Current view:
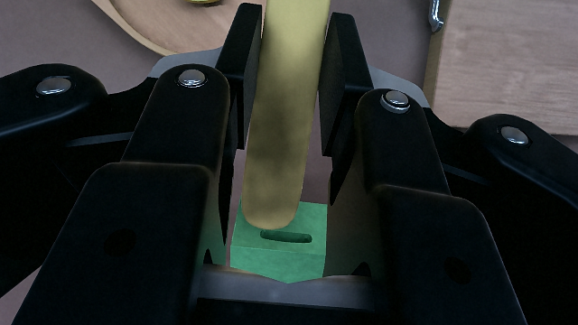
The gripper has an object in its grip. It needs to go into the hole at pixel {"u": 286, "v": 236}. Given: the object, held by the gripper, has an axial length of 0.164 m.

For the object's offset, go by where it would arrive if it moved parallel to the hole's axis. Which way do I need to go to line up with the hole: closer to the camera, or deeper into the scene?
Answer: Deeper into the scene.

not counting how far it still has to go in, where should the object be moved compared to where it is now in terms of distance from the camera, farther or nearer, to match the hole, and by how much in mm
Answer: farther, 3.5 mm

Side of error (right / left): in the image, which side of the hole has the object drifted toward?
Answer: Left

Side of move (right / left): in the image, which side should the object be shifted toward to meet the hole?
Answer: Right

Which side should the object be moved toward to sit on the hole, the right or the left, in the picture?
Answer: right

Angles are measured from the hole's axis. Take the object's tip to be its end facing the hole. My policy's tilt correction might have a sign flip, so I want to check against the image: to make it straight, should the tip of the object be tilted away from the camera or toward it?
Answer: The tip should be tilted away from the camera.

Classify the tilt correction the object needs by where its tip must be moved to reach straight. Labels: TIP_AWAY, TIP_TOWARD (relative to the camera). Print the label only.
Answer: TIP_AWAY
